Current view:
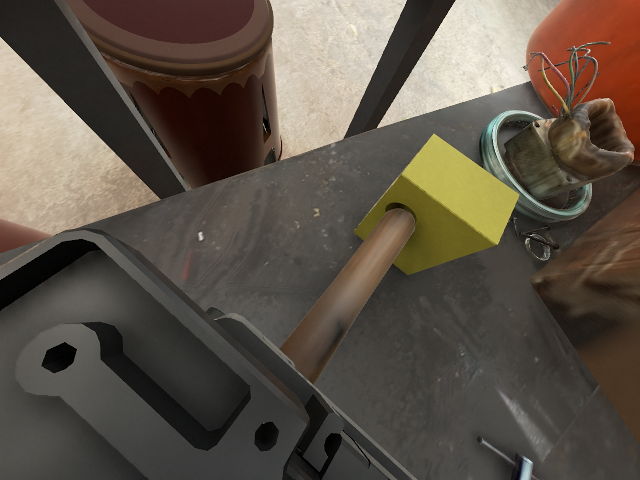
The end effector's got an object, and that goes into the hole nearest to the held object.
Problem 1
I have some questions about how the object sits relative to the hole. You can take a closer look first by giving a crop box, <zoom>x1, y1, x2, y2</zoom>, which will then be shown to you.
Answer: <zoom>360, 190, 480, 310</zoom>
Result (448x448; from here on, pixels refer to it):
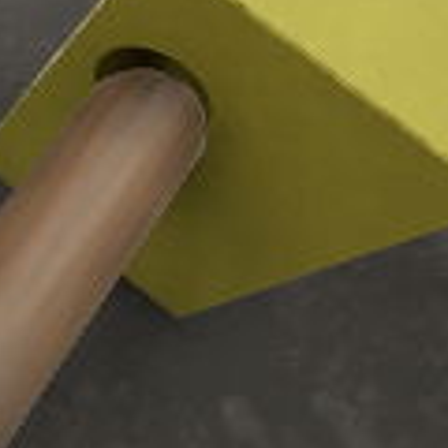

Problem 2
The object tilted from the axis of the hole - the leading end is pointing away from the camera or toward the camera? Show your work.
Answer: If it were straight, the object would be seen about 52° from end-on
It's seen about 47° from end-on
Its back end leans 52 - 47 = 5° toward the camera, so its leading end points away from the camera
Final answer: Away

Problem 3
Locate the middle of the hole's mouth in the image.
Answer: (150, 94)

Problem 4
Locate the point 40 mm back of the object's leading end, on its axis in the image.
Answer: (47, 257)

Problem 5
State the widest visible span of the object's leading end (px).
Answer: 103 px

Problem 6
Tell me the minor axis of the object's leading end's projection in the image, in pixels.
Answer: 71 px

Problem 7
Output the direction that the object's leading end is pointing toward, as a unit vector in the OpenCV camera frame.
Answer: [0.61, -0.66, 0.44]

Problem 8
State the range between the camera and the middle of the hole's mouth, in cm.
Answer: 16.2 cm

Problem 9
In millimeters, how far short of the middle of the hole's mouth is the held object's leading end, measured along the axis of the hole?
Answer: 1.2 mm

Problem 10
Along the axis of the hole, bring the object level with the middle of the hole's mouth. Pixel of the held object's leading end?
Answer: (160, 100)

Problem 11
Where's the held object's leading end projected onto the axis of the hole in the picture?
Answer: (147, 98)

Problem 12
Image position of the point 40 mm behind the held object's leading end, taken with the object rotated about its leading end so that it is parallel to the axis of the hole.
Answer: (43, 266)
